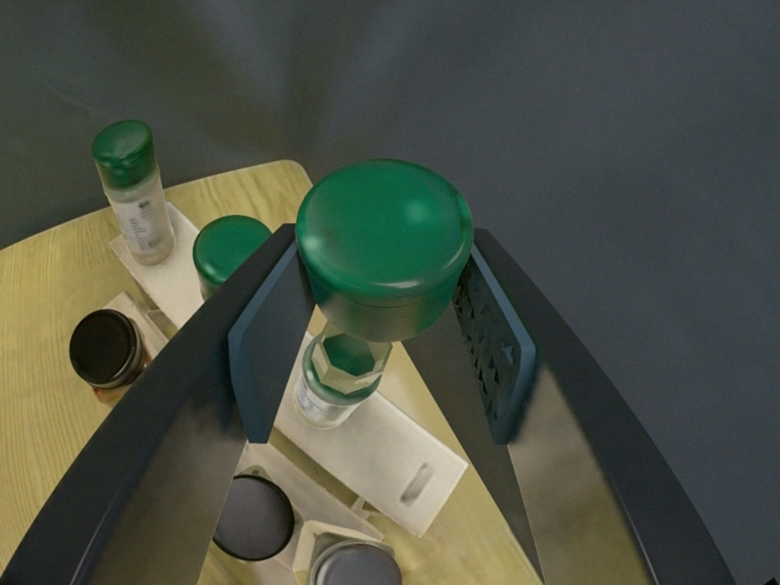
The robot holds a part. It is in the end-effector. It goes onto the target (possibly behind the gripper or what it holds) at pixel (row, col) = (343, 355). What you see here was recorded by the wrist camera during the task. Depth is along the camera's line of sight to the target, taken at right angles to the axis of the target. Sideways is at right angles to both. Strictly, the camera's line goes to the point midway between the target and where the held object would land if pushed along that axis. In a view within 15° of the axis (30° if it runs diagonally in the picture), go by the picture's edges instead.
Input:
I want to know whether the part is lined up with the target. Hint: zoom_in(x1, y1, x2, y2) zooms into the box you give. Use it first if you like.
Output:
zoom_in(230, 160, 510, 440)
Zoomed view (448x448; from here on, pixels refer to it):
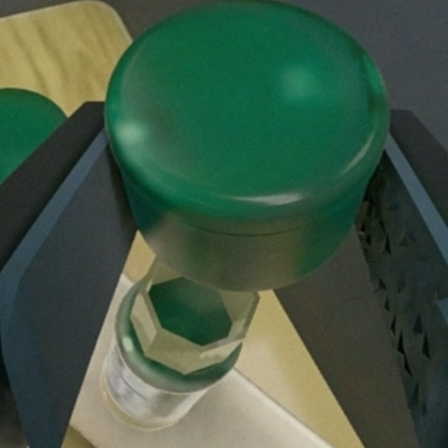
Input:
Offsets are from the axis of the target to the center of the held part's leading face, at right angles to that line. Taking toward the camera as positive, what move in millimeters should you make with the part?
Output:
-6.8 mm
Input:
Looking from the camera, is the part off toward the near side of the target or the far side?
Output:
Near side
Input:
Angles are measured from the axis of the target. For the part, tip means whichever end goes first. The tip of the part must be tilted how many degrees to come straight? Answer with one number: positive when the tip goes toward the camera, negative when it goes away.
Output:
+7°
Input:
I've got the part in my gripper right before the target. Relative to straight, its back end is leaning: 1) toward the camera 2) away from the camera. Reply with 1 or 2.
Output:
1
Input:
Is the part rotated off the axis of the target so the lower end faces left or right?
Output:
right
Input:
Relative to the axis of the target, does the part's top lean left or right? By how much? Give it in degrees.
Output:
left, 13 degrees
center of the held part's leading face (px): [244, 187]
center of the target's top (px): [201, 293]
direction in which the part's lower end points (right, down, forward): [-0.03, 0.49, 0.87]
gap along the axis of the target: 54.6 mm
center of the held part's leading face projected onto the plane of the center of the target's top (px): [178, 311]
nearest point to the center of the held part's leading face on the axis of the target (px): [275, 164]
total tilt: 15 degrees
